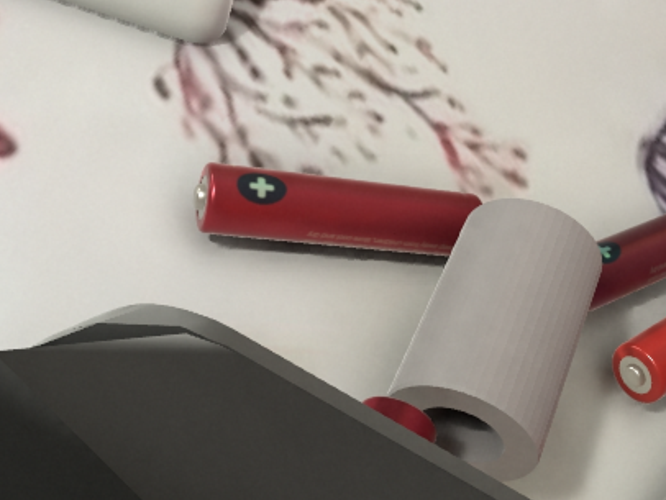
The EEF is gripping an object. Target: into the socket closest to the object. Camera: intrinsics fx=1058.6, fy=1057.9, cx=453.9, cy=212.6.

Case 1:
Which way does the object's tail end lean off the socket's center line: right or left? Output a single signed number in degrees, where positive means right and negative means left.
0
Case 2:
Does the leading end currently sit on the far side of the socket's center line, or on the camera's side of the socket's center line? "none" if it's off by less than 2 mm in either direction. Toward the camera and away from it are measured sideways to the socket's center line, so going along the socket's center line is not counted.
Camera's side
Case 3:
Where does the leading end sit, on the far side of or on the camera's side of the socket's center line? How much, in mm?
Camera's side, 4.0 mm
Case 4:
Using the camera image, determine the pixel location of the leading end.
(402, 411)
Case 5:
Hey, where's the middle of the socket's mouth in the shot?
(459, 435)
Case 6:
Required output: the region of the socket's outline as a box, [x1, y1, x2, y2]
[415, 407, 504, 462]
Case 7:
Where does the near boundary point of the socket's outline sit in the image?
(469, 413)
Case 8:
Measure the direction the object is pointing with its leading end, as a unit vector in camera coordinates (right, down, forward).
[0.32, -0.71, 0.62]
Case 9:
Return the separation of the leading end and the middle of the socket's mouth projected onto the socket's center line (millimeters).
2.1 mm
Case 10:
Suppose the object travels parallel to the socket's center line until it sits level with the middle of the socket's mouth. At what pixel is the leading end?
(408, 396)
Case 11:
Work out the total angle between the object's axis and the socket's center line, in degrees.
1 degree
